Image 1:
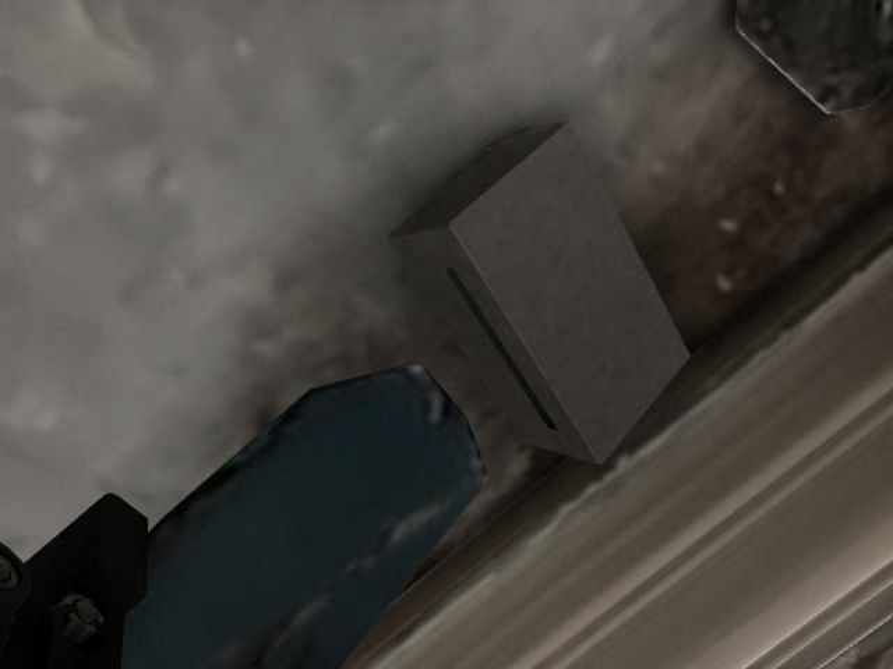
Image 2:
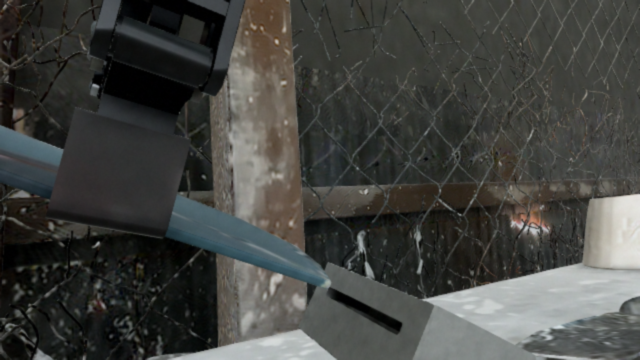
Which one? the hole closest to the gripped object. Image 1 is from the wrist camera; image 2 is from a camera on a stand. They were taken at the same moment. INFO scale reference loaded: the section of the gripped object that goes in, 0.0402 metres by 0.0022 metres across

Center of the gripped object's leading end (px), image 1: (454, 399)
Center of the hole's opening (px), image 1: (504, 353)
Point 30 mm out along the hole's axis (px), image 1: (395, 463)
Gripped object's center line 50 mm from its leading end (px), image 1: (230, 626)
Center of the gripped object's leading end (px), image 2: (314, 263)
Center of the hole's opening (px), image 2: (358, 307)
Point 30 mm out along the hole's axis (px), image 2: (265, 264)
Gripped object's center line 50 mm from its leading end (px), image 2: (131, 194)
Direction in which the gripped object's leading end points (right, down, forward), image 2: [0.82, 0.39, 0.41]
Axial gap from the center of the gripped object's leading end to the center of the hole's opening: 16 mm
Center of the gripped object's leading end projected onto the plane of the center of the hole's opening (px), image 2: (360, 286)
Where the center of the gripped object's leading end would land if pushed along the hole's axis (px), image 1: (512, 341)
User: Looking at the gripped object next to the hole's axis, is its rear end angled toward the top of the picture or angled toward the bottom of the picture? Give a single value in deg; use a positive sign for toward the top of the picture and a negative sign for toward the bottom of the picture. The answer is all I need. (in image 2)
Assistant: -5
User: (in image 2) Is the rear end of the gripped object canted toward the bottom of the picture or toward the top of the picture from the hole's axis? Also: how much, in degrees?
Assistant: Down, 5 deg
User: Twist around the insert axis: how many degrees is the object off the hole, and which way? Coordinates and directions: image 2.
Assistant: 10°, clockwise
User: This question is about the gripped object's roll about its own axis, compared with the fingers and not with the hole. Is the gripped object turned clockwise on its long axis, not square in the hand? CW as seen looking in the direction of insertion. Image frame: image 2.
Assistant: Yes
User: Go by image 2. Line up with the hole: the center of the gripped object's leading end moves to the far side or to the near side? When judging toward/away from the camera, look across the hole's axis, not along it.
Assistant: Near side
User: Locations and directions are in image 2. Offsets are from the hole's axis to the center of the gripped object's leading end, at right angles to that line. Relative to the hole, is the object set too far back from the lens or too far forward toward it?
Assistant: Too far back from the lens, 3 mm.
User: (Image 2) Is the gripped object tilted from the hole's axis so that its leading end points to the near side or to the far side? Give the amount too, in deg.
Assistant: Far side, 3 deg
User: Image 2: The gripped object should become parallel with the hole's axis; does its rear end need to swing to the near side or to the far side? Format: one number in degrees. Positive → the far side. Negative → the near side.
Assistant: 3
